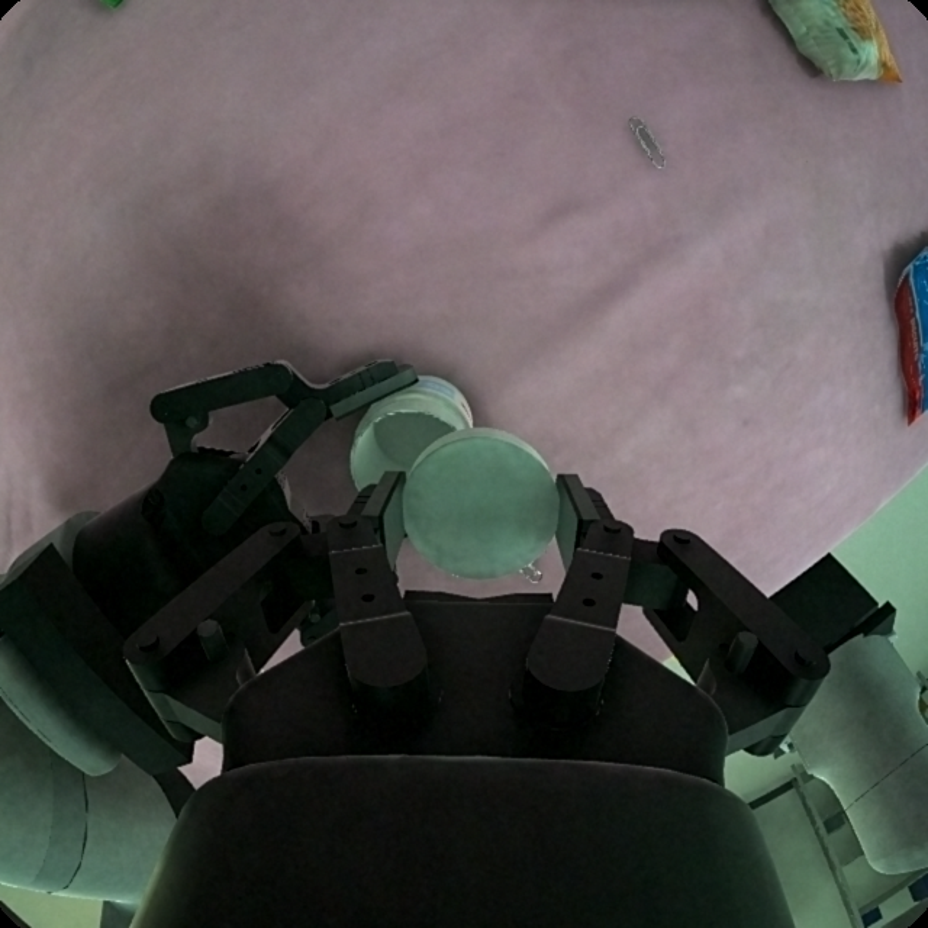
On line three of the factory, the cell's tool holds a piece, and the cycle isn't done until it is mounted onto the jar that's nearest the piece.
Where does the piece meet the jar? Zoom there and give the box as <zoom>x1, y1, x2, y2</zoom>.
<zoom>330, 190, 740, 600</zoom>
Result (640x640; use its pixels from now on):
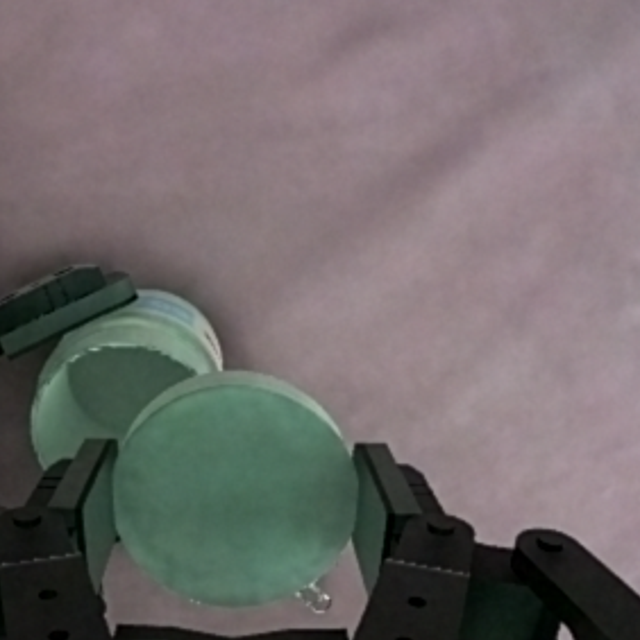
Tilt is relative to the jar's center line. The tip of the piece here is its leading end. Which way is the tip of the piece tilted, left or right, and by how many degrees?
Right, 4 degrees
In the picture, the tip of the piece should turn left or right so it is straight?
left
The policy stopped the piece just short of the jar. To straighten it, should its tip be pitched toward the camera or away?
Its tip should be pitched toward the camera.
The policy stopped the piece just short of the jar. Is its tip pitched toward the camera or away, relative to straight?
Its tip is pitched away from the camera.
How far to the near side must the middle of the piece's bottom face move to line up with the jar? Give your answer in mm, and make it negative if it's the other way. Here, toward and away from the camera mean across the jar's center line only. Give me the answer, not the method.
7.5
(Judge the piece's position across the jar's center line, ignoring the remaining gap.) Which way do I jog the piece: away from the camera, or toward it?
toward
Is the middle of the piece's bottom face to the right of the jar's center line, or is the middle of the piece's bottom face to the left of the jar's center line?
Right
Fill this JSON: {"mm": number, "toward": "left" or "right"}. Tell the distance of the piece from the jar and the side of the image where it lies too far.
{"mm": 26.8, "toward": "right"}
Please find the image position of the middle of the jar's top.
[122, 431]
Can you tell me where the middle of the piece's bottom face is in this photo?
[233, 481]
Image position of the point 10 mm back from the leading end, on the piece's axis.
[232, 500]
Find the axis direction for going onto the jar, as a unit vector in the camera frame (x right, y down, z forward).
[-0.01, -0.42, 0.91]
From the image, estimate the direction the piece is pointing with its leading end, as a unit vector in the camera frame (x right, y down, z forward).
[0.05, -0.35, 0.94]
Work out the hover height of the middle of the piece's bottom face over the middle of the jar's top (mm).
7.6 mm
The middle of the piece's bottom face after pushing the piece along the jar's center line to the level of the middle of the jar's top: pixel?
[232, 465]
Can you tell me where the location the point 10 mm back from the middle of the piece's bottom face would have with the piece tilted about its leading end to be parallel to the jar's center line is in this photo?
[235, 503]
